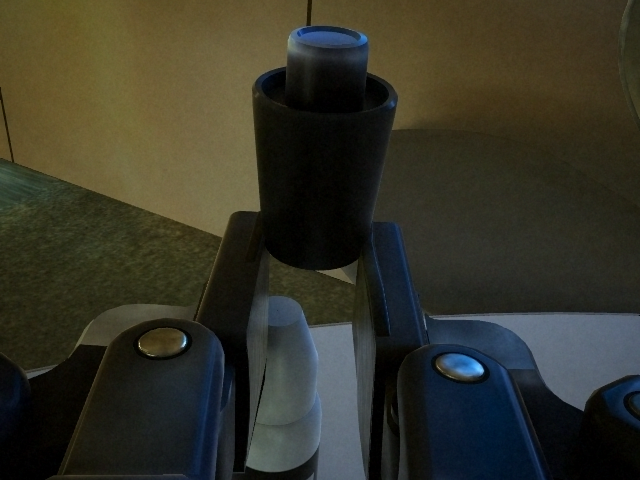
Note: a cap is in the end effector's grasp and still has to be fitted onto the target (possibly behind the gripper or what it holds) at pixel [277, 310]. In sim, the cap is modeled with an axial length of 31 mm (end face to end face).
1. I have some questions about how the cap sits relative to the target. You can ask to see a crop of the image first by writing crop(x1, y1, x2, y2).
crop(140, 30, 530, 420)
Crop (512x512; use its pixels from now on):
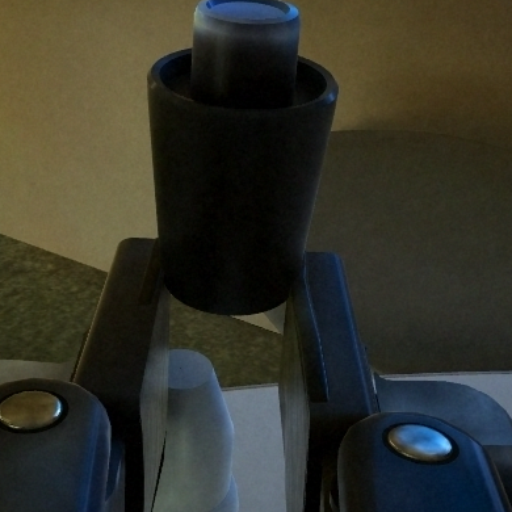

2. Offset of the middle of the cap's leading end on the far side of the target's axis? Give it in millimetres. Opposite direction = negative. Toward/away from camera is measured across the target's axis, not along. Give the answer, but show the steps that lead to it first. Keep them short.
Leading end at (229, 278), target at (180, 368)
Gap along the axis ≈ 15.0 mm
Pushed straight on, it lands at (222, 382)
Its miss has a component of 12.5 px towards the camera
Scale that way ≈ 5.1 px/mm
Offset = 12.5 / 5.1 = 2.5 mm
So: -2.5

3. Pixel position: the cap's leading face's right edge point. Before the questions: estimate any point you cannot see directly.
(297, 282)

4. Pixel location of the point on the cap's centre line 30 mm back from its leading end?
(247, 12)

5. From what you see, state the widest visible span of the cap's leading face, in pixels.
138 px

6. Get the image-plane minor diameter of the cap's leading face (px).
74 px

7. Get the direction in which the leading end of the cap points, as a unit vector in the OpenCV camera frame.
[-0.06, 0.84, 0.53]
